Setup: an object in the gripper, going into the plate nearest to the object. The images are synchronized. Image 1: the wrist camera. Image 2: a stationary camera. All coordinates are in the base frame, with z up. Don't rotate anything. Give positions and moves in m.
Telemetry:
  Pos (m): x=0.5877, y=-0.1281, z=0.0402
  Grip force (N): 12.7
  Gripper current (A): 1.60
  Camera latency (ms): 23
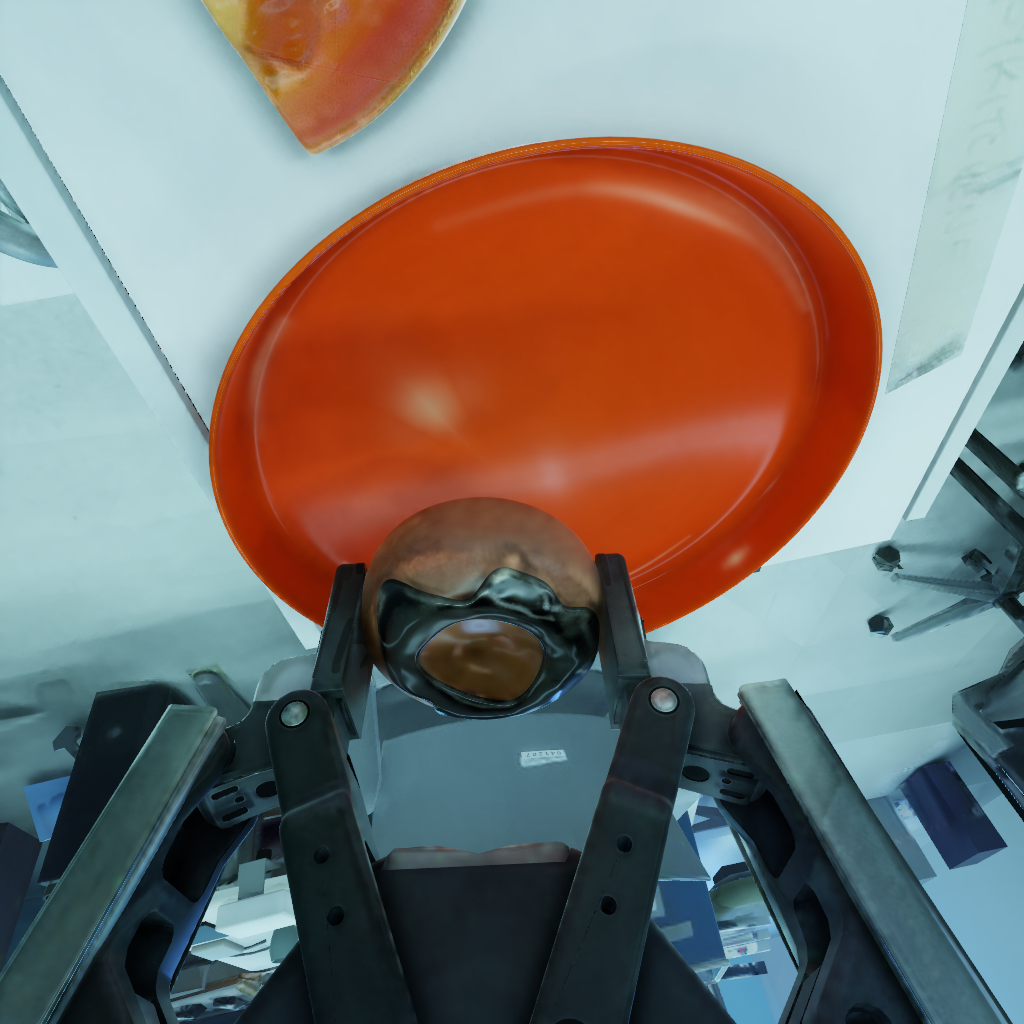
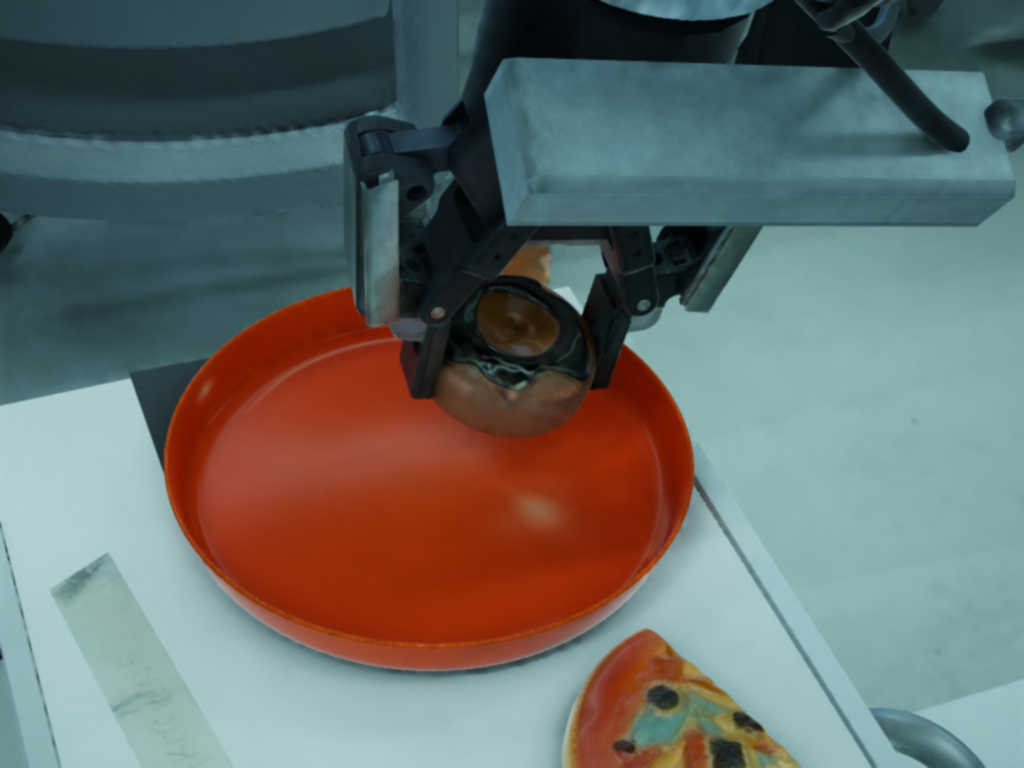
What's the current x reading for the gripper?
0.5877 m
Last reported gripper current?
1.60 A
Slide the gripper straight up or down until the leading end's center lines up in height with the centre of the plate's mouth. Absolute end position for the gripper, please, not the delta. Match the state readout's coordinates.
x=0.5877, y=-0.1281, z=0.0175
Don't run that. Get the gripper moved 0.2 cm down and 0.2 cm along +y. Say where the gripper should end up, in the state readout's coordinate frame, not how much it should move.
x=0.5877, y=-0.1261, z=0.0382
